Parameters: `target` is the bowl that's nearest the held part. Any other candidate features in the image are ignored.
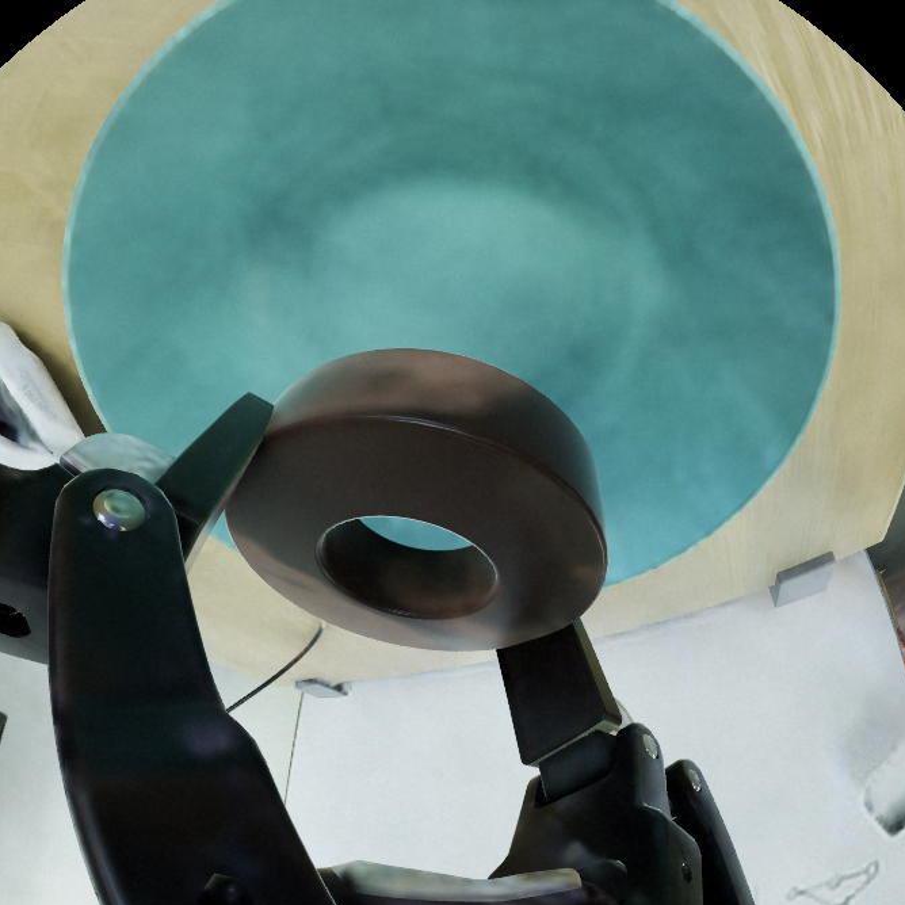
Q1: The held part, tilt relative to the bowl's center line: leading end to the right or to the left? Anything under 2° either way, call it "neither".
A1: Right

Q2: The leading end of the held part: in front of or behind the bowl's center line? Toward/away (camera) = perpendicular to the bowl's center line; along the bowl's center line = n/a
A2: Behind

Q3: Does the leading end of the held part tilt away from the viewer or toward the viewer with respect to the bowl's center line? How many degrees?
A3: Away, 1°

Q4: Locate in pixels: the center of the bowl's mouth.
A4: [436, 420]

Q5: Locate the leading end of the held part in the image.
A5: [422, 501]

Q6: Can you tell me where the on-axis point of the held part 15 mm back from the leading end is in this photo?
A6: [409, 559]

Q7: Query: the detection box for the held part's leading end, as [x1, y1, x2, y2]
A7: [261, 344, 600, 590]

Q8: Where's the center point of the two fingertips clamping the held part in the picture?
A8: [406, 520]

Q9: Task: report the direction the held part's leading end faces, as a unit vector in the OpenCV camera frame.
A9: [0.16, -0.77, 0.62]

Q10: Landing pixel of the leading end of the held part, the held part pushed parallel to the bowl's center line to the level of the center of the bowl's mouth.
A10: [425, 478]

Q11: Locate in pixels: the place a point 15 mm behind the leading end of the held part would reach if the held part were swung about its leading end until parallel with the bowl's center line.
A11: [416, 560]
